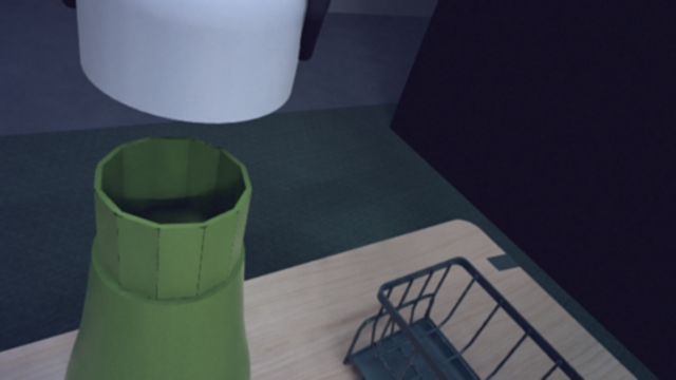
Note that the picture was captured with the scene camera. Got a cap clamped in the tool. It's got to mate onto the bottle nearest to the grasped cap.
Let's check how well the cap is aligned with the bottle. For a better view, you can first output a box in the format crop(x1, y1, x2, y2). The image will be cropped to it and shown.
crop(0, 0, 370, 370)
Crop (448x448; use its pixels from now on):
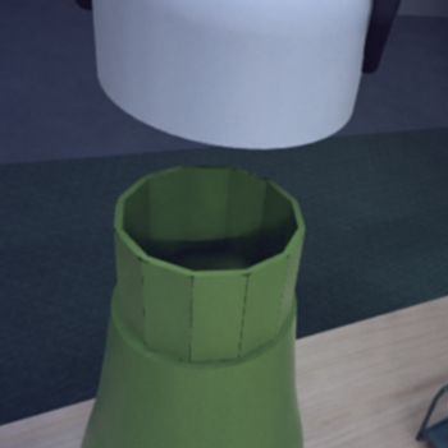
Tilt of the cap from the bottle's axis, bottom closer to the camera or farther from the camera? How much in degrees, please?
farther, 1°
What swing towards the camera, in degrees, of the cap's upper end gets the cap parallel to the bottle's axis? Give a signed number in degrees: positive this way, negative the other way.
-1
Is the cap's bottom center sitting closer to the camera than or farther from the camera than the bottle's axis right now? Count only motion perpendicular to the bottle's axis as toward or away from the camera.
farther
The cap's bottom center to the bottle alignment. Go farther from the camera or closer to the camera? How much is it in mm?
closer, 1.3 mm
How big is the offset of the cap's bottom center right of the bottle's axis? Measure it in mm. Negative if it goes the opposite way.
+2.2
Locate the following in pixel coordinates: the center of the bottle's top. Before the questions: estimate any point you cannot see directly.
[213, 214]
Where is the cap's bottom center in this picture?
[234, 82]
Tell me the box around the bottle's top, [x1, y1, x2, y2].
[113, 164, 305, 277]
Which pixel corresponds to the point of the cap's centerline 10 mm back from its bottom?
[238, 28]
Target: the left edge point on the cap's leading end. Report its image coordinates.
[99, 64]
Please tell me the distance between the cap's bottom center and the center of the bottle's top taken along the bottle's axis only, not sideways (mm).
29.6 mm
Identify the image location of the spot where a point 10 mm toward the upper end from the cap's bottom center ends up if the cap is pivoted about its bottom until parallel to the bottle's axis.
[238, 27]
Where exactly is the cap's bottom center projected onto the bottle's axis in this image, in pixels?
[221, 83]
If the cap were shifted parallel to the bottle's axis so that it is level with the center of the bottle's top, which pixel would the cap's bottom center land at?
[225, 211]
